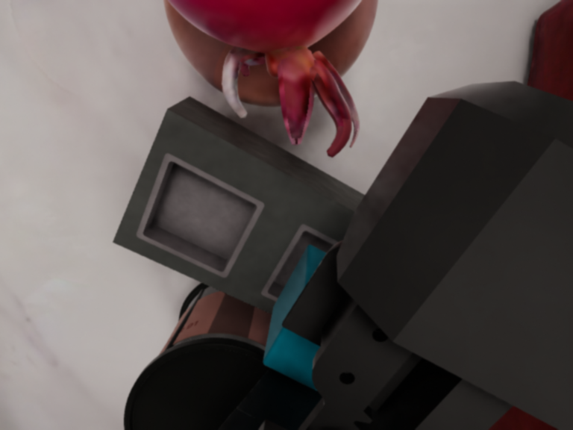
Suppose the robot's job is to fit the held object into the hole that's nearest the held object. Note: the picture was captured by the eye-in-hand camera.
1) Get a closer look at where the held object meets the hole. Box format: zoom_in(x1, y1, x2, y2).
zoom_in(220, 190, 410, 380)
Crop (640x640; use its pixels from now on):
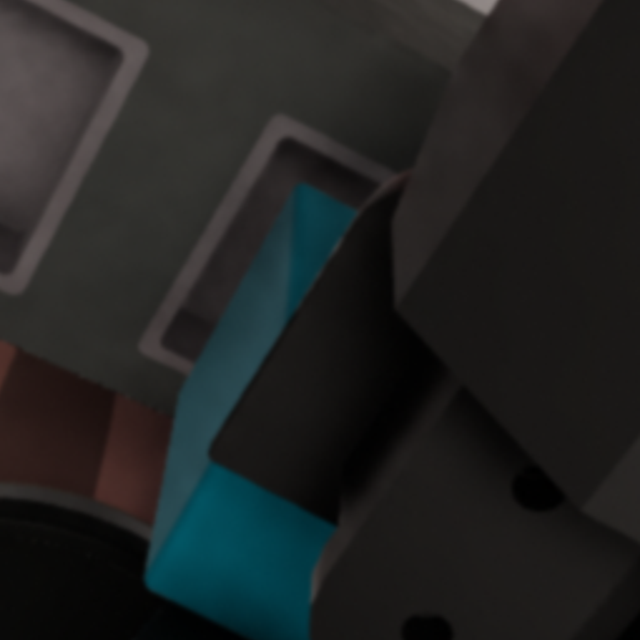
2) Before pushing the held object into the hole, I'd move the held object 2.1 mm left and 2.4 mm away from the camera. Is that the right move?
Not yet. That move goes the wrong way. Tilt the held object's back end 3° right and 6° away from the camera, pivoting on its leading end. Move the held object 2.1 mm left and 2.4 mm toward the camera. Then guide it straight in.
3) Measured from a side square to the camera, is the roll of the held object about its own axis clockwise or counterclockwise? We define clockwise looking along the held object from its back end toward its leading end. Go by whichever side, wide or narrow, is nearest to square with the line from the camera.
Clockwise
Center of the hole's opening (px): [340, 306]
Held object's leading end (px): [361, 355]
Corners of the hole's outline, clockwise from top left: [285, 134], [544, 269], [388, 455], [145, 341]
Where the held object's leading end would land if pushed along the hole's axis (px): [356, 317]
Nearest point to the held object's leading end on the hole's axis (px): [345, 344]
